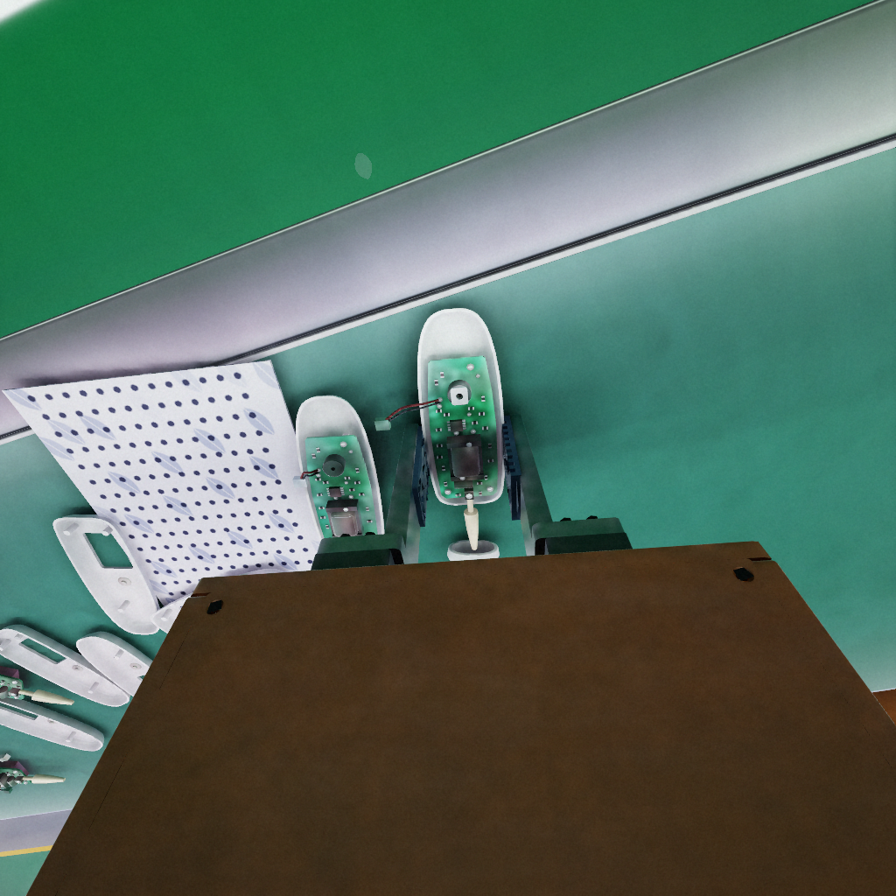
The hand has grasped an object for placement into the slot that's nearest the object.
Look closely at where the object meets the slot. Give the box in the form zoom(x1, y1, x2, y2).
zoom(420, 480, 520, 580)
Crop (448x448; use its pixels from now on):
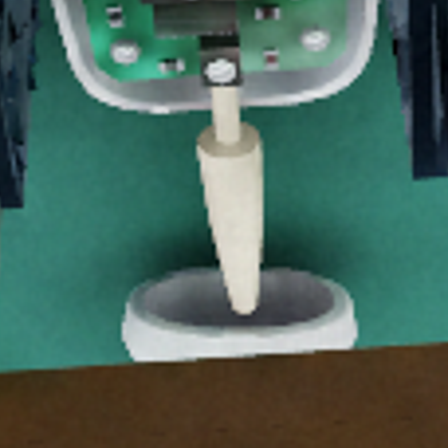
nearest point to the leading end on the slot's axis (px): (239, 294)
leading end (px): (244, 304)
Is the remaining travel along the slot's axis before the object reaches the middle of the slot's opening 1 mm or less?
yes
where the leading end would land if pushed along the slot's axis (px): (244, 309)
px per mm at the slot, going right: 8.7
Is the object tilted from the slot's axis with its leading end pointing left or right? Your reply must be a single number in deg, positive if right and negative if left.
5
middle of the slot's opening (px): (239, 299)
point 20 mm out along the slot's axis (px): (240, 165)
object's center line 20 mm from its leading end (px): (231, 171)
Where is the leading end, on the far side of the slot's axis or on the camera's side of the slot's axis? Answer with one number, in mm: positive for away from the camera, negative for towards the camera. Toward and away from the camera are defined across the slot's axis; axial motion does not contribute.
-1.6
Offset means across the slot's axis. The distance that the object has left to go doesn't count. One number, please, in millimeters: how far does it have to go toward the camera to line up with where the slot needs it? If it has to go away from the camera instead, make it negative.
-1.6 mm
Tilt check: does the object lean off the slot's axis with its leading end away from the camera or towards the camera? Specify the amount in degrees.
1° away
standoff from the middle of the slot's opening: 0.7 mm
